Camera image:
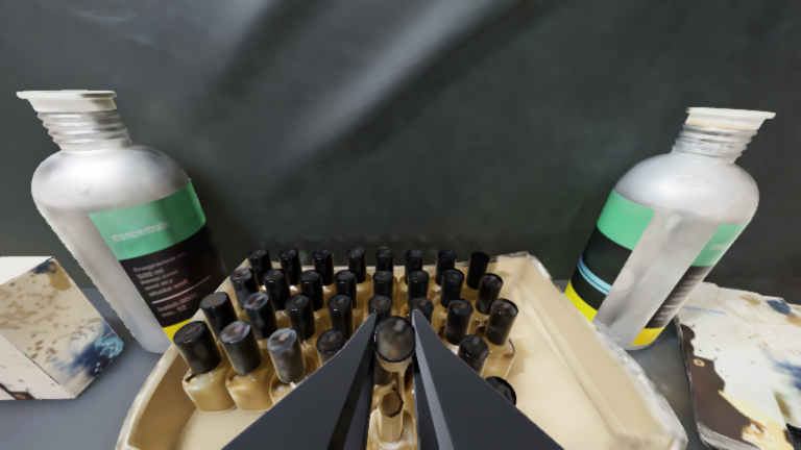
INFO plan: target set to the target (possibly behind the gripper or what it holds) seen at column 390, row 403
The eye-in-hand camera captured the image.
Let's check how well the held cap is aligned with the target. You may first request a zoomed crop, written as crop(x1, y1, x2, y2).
crop(240, 210, 480, 450)
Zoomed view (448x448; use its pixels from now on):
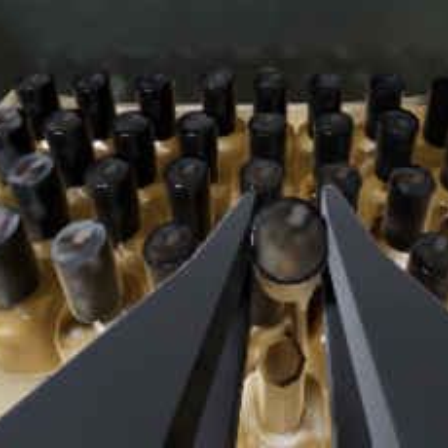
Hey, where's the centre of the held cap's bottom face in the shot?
[288, 264]
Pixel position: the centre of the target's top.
[281, 360]
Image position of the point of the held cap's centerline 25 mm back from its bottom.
[289, 242]
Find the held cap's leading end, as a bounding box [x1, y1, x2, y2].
[255, 229, 321, 302]
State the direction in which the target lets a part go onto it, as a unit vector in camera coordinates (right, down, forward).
[-0.03, 0.87, 0.49]
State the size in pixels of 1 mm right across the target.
4.1
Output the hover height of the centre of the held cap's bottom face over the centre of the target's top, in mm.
22.6 mm
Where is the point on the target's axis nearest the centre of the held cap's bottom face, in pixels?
[282, 306]
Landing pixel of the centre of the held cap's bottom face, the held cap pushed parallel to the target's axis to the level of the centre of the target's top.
[287, 318]
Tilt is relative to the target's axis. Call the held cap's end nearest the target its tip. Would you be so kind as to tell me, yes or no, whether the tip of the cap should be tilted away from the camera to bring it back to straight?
No
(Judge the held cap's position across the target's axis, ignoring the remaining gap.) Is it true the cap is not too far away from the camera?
No
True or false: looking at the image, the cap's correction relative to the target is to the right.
False
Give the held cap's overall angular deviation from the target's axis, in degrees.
24.9°
